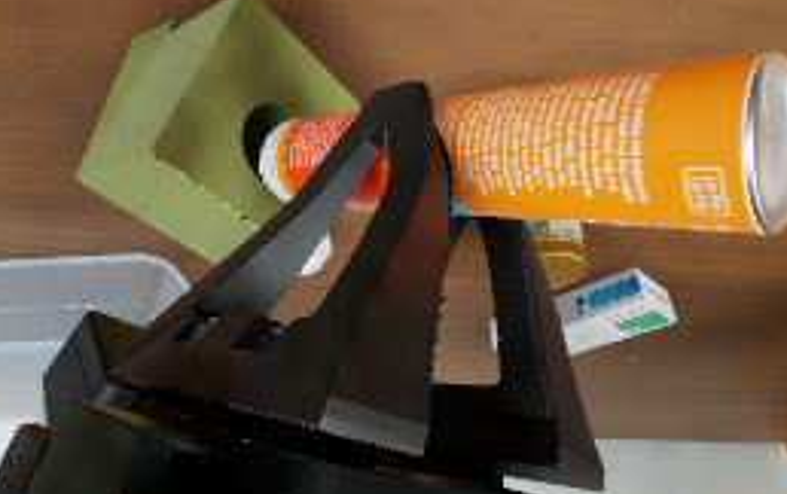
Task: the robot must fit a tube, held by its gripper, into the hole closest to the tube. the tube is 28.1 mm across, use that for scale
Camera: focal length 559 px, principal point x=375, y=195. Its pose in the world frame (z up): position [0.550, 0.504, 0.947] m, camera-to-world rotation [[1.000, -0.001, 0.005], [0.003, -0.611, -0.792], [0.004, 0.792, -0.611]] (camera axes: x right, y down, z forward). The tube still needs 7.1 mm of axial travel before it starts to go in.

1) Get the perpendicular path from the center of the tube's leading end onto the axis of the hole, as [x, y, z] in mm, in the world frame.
[-1.5, 4.4, -5.0]
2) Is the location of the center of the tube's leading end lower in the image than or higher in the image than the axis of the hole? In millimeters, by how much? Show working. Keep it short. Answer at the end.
Leading end at x=296, y=162, hole at x=278, y=145
Gap along the axis ≈ 7.1 mm
Pushed straight in, it lands at x=282, y=165
Its miss has a component of 20.6 px toward the bottom of the picture
Scale that way ≈ 3.0 px/mm
Offset = 20.6 / 3.0 = 6.9 mm
=> lower, 6.9 mm
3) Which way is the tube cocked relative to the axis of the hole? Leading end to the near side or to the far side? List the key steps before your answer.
If it were straight, the tube would be seen about 43° from end-on
It's seen about 33° from end-on
Its tail end leans 43 - 33 = 10° to the near side, so its leading end points to the far side
=> far side
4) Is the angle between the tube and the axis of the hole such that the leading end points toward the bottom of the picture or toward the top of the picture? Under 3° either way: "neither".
up
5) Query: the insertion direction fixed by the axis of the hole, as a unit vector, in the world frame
[-0.75, -0.59, -0.30]
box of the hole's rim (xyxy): [241, 102, 310, 188]
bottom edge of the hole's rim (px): x=289, y=187
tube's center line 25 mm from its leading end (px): x=344, y=160
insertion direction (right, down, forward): [-0.75, 0.12, 0.65]
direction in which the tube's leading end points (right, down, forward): [-0.66, -0.02, 0.75]
